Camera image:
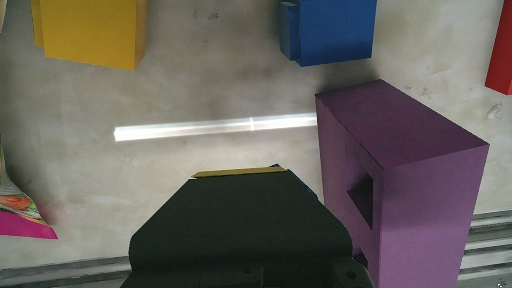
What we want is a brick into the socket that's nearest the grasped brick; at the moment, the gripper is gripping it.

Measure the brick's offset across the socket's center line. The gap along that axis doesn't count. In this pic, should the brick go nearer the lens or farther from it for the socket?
Nearer
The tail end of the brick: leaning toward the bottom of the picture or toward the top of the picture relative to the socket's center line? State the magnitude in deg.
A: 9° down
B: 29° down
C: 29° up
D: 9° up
A
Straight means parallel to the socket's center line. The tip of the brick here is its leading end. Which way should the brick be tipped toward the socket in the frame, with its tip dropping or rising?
dropping
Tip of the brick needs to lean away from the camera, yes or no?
No
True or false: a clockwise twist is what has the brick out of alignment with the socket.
True
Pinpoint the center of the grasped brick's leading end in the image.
x=300, y=199
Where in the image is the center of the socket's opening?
x=358, y=186
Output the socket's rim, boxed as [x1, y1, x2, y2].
[344, 144, 373, 231]
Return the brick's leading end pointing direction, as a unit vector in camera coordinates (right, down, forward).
[0.86, -0.28, 0.42]
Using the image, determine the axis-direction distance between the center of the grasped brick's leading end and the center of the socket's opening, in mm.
30
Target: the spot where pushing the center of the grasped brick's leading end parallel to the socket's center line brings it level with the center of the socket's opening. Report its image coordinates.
x=355, y=186
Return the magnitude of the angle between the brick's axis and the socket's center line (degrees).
23
